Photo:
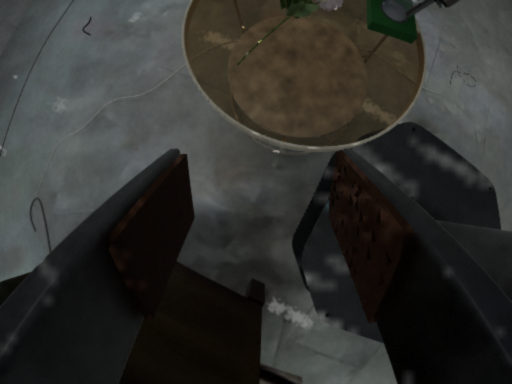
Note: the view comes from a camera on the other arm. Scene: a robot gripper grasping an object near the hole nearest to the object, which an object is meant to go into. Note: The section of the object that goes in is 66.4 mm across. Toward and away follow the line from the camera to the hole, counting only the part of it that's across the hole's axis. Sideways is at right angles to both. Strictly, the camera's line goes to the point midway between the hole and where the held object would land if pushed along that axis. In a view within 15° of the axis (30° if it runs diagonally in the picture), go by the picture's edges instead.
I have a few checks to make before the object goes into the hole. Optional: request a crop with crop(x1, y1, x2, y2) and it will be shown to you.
crop(340, 0, 440, 100)
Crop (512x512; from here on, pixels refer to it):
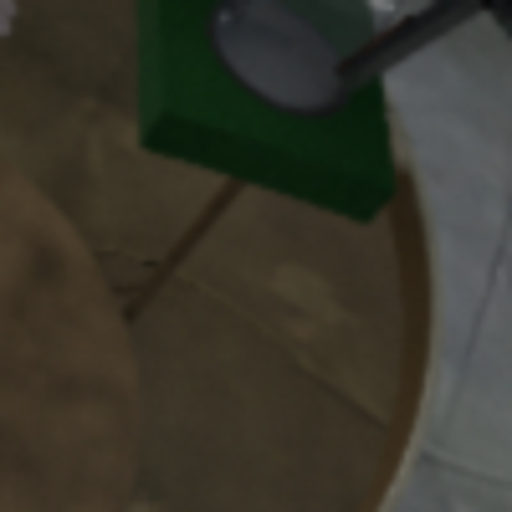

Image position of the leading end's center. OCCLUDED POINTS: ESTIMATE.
(276, 56)

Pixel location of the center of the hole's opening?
(280, 55)

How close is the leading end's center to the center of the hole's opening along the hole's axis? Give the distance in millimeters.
Hard to tell from this far: about 0 to 47 mm. A closer look would help.

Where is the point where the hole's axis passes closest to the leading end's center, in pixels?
(281, 54)

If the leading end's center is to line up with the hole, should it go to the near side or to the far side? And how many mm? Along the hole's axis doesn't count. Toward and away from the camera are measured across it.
Unclear from this view: somewhere between 12.0 mm to the near side and 6.0 mm to the far side. I'd look again from closer, or from another side.
